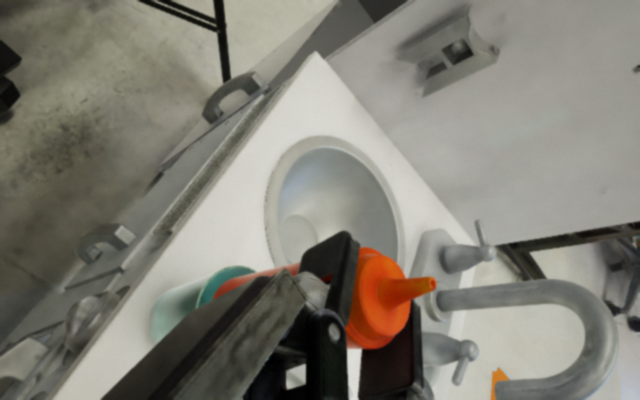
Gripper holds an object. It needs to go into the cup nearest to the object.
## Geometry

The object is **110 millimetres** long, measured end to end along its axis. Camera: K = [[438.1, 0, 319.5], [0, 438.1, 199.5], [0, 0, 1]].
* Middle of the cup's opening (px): [239, 313]
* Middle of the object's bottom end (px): [240, 312]
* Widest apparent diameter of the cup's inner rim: 94 px
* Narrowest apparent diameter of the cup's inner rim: 79 px
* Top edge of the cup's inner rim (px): [237, 267]
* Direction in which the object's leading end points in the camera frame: [-0.67, 0.25, 0.70]
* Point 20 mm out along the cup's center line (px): [262, 311]
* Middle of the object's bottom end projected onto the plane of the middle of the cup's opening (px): [236, 313]

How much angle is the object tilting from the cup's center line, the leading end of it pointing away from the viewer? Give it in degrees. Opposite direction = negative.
-1

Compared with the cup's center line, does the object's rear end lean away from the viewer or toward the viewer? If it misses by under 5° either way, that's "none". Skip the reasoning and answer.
none

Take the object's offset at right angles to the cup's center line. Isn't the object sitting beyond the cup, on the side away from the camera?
No

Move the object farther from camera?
Yes
